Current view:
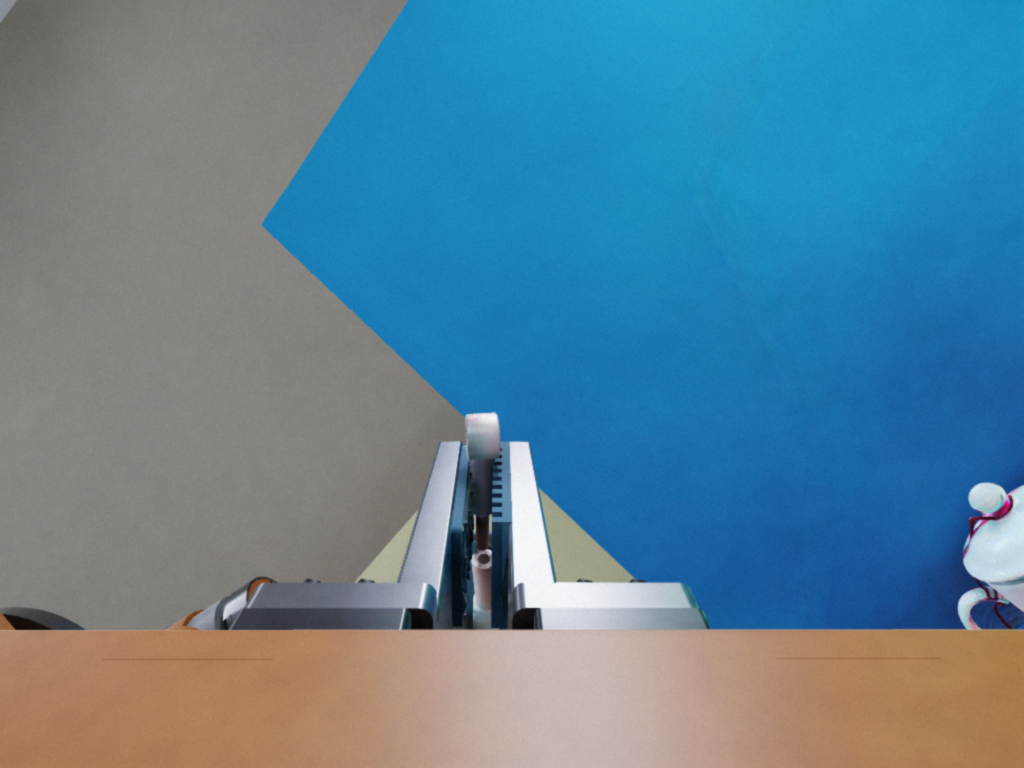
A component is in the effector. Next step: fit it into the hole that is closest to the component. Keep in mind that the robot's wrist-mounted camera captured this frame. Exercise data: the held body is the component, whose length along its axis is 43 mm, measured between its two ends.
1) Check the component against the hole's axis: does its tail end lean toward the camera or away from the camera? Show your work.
If it were straight, the component would be seen about 38° from end-on
It's seen about 40° from end-on
Its tail end leans 40 - 38 = 2° away from the camera, so its leading end points toward the camera
=> away

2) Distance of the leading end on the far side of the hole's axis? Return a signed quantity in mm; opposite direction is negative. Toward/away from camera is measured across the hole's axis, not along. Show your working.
Leading end at (482, 546), hole at (483, 559)
Gap along the axis ≈ 2.9 mm
Pushed straight in, it lands at (482, 553)
Its miss has a component of 5.7 px away from the camera
Scale that way ≈ 3.18 px/mm
Offset = 5.7 / 3.18 = 1.8 mm
=> 1.8

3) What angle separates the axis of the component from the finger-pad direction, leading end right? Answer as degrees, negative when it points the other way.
0

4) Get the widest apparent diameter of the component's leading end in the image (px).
13 px

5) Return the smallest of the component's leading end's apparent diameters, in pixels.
10 px

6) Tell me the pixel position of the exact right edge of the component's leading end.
(488, 546)

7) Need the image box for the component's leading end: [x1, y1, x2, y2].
[476, 541, 488, 551]

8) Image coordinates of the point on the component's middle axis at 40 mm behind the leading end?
(482, 428)

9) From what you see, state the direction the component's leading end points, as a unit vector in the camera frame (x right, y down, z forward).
[-0.02, 0.80, 0.60]

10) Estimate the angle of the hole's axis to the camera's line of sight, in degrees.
37°

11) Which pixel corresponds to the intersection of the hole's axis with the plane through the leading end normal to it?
(483, 552)

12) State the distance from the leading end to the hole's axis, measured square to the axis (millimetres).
1.8 mm

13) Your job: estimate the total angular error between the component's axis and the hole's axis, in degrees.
2°
